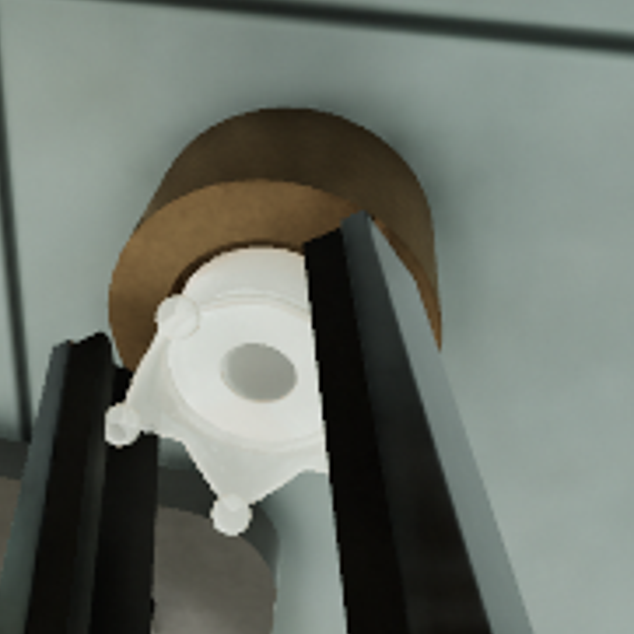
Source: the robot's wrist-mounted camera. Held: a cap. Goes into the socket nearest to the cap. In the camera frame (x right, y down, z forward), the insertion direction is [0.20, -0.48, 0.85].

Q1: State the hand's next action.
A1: Move the cap 3.4 mm farther from the camera. Then push it straight in.
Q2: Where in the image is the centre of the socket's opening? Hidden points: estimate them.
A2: (268, 333)
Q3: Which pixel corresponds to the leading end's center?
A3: (268, 328)
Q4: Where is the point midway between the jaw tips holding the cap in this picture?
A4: (225, 312)
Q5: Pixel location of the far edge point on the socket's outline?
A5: (250, 413)
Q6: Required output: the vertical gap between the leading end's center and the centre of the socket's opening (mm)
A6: 2.9
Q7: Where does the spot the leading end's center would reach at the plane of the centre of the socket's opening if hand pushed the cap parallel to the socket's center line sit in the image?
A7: (270, 320)
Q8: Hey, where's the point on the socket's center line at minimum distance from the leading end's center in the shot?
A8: (266, 341)
